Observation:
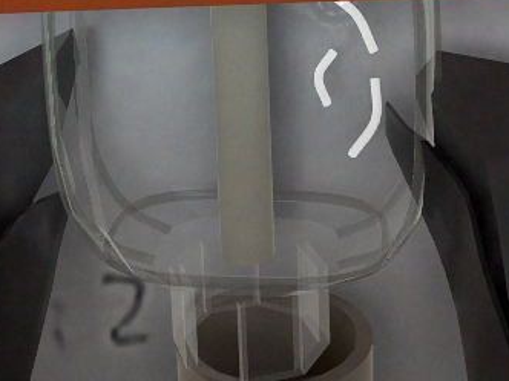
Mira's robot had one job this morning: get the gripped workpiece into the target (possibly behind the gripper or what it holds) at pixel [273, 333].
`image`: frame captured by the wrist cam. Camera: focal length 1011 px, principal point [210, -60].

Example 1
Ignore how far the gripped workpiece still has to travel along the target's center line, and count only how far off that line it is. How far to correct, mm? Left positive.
-3 mm
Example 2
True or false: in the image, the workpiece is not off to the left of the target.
False
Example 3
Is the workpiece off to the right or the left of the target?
It's off to the left.
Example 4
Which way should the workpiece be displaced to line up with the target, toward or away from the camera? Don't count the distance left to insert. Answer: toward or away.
away
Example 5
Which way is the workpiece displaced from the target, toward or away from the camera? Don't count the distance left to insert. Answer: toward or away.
toward
